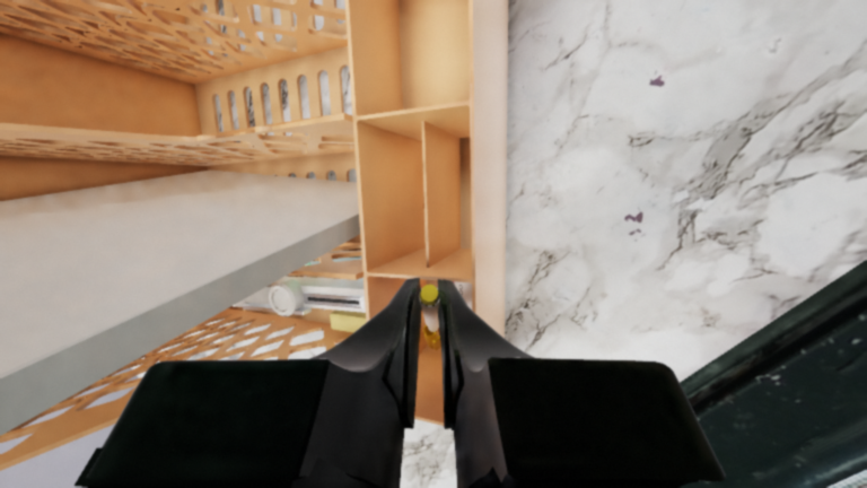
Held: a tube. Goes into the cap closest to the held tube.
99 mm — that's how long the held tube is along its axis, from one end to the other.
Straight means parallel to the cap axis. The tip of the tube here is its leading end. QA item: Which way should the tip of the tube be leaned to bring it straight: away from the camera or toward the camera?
The tip should be leaned 14° toward the camera.
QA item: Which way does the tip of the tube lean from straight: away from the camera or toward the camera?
The tip leans 14° away from the camera.
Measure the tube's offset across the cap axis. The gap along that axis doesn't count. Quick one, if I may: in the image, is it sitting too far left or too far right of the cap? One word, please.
right
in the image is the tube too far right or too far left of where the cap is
too far right
